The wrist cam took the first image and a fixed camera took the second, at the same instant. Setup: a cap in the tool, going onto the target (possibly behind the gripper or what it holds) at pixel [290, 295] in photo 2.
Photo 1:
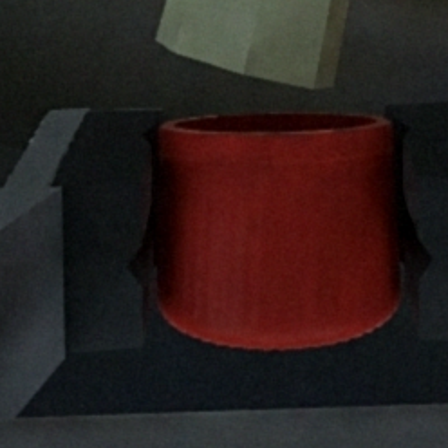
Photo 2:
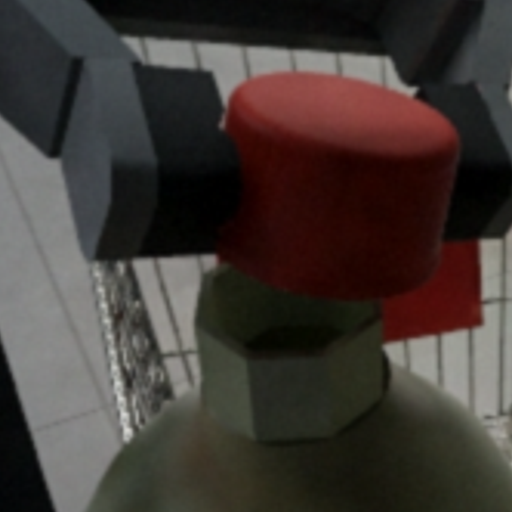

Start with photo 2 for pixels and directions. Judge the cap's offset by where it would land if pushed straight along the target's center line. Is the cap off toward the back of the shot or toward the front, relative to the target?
Toward the back
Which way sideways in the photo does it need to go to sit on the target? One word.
left
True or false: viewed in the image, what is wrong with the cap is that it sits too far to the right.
True
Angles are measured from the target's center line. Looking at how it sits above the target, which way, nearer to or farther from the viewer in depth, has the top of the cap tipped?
Away from the viewer
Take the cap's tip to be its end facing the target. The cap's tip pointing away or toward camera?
toward
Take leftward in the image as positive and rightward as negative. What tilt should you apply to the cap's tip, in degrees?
-12°
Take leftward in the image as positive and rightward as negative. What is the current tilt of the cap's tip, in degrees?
12°
